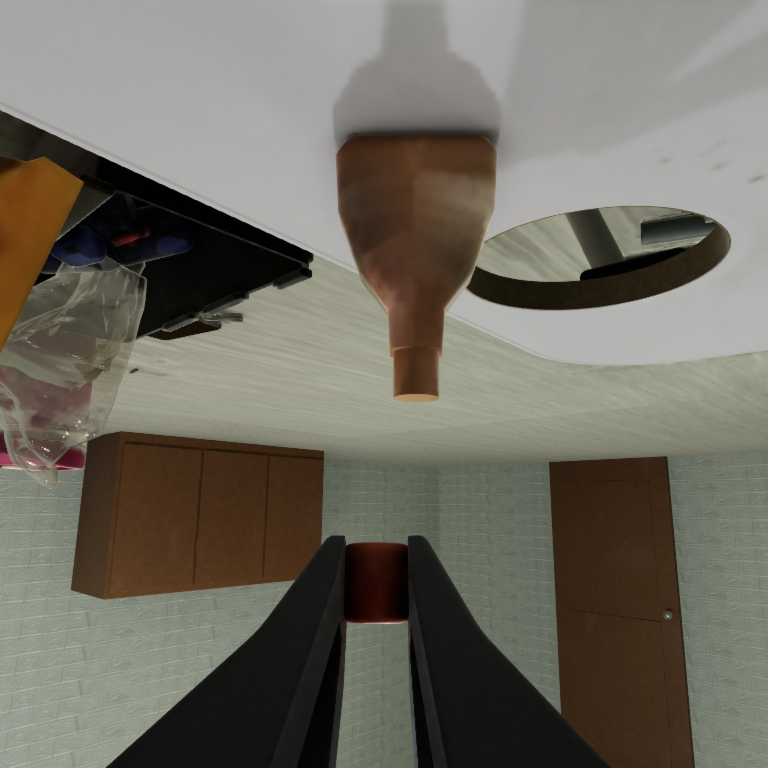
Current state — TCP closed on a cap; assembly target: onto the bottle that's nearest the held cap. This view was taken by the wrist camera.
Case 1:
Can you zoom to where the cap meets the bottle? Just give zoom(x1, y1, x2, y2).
zoom(260, 270, 620, 630)
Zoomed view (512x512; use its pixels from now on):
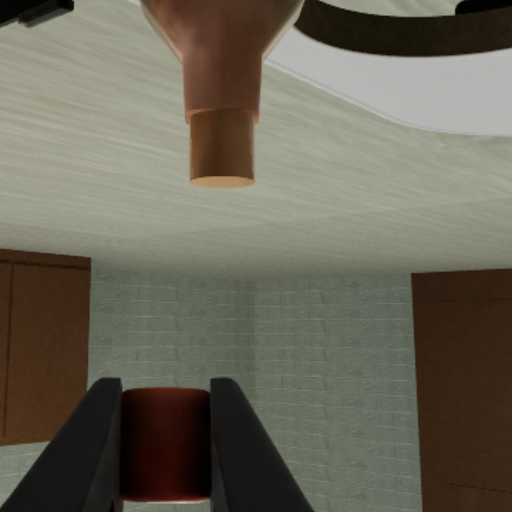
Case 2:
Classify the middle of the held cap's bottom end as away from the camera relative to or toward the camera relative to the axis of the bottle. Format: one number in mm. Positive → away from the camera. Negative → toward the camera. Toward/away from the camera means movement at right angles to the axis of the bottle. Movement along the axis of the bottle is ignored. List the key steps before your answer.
Leading end at (166, 390), bottle at (222, 182)
Gap along the axis ≈ 28.3 mm
Pushed straight on, it lands at (168, 177)
Its miss has a component of 4.4 px toward the camera
Scale that way ≈ 1.32 px/mm
Offset = 4.4 / 1.32 = 3.3 mm
Answer: -3.3
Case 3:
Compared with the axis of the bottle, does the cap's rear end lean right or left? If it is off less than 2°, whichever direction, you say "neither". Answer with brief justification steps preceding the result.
Leading end at (166, 390)
10 mm back along its center line: (165, 472)
If it were straight, that would be at (165, 471)
The difference has a component of 0.9 px right
At about 7.85 px/mm, that's 0.9 / 7.85 = 0.1 mm
Its rear end leans asin(0.1 / 10) = 1° that way, so its leading end points left
Answer: neither
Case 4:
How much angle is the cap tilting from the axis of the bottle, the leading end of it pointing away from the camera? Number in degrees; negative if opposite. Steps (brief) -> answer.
If it were straight, the cap would be seen about 93° from end-on
It's seen about 85° from end-on
Its rear end leans 93 - 85 = 8° toward the camera, so its leading end points away from the camera
Answer: 8
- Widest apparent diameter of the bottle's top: 66 px
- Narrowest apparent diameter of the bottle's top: 12 px
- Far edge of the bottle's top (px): (221, 188)
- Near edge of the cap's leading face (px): (164, 385)
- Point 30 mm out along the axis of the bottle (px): (222, 402)
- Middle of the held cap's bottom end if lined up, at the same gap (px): (222, 389)
